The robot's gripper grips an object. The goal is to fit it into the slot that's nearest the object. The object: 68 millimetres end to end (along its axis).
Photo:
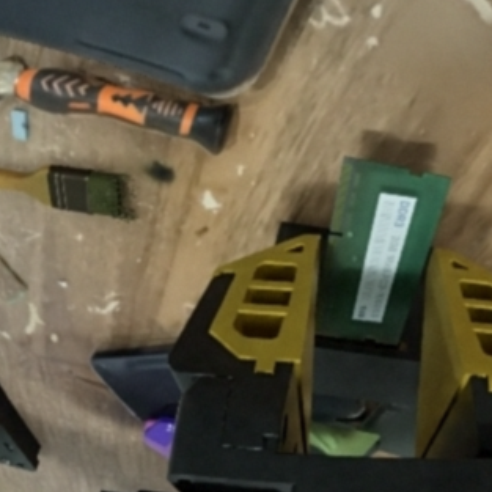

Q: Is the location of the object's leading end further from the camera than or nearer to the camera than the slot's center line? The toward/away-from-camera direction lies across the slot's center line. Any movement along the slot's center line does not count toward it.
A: Nearer
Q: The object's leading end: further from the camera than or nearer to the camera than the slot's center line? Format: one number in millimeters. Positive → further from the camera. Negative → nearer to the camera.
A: -1.7
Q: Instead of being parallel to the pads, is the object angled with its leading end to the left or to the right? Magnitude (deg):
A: 5° left
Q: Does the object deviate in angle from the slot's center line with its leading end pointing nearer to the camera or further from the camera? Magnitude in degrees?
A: 2° nearer
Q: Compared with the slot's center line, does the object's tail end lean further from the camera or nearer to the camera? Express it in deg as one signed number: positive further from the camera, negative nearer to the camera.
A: +2
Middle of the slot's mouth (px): [355, 339]
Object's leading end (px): [355, 338]
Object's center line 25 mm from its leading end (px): [368, 285]
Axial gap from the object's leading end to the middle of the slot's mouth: 2.0 mm
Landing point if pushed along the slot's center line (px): [354, 342]
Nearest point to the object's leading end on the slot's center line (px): [356, 335]
